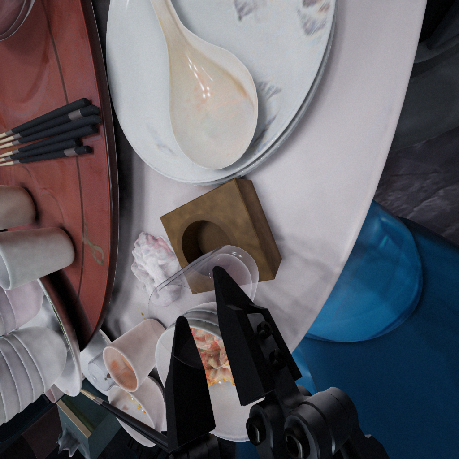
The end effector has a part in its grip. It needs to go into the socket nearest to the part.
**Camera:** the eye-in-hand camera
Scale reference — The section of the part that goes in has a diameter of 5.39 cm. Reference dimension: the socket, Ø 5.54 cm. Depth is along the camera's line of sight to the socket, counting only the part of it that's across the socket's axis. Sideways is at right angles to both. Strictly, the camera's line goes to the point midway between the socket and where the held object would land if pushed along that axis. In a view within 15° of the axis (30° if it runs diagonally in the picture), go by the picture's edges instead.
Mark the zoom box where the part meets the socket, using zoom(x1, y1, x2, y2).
zoom(130, 190, 350, 410)
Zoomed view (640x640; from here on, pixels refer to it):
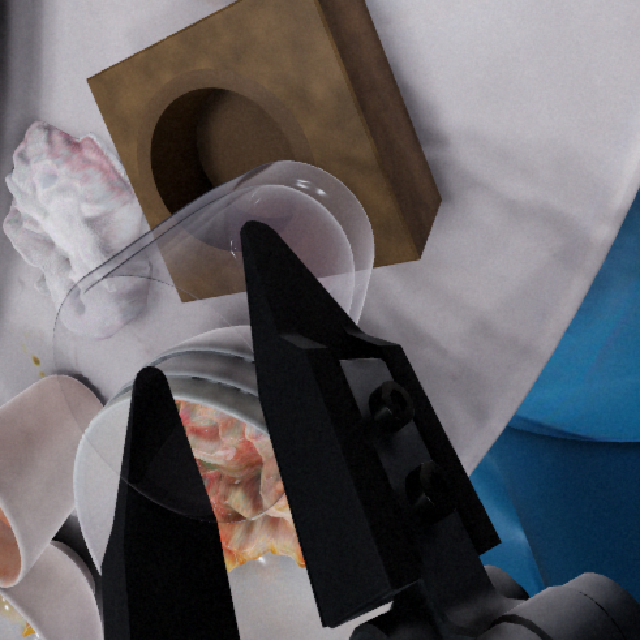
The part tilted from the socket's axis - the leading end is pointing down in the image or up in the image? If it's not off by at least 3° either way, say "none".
none
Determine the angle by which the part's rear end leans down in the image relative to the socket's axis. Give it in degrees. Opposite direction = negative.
1
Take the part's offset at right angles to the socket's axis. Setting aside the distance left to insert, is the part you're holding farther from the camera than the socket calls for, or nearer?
Nearer
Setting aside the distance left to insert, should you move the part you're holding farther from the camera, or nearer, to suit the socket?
Farther
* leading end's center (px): (297, 234)
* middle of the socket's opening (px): (219, 172)
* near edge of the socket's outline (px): (275, 121)
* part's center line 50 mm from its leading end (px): (213, 336)
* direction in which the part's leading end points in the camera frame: [0.38, -0.23, 0.89]
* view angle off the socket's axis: 38°
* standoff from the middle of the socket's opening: 1 mm
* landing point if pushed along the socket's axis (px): (298, 233)
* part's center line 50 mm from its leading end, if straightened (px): (208, 333)
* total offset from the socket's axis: 32 mm
